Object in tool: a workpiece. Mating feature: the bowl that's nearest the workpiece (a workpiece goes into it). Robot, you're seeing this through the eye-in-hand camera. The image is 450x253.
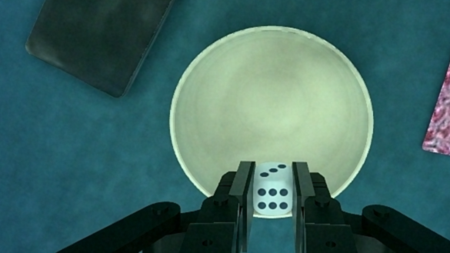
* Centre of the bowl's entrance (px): (272, 129)
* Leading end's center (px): (273, 177)
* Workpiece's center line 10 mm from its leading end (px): (273, 189)
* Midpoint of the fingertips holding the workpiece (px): (273, 188)
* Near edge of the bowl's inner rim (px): (274, 30)
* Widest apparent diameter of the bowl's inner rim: 195 px
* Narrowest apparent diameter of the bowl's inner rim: 183 px
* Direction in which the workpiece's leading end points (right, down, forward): [-0.03, -0.26, 0.97]
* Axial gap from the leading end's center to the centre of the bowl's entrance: 33.1 mm
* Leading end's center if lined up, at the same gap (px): (271, 154)
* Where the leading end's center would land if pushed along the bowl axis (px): (273, 148)
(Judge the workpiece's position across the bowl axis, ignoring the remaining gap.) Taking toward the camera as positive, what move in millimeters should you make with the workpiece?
12.0 mm
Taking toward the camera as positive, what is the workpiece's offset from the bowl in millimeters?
-12.0 mm
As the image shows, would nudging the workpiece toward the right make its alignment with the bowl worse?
Yes
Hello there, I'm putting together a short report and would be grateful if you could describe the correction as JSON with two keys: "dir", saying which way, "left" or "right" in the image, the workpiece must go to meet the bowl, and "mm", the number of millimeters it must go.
{"dir": "left", "mm": 1.3}
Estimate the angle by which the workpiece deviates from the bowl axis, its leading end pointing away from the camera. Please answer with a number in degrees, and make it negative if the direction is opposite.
-1.1
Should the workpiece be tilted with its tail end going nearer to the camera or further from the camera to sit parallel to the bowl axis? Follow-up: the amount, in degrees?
1.1° nearer
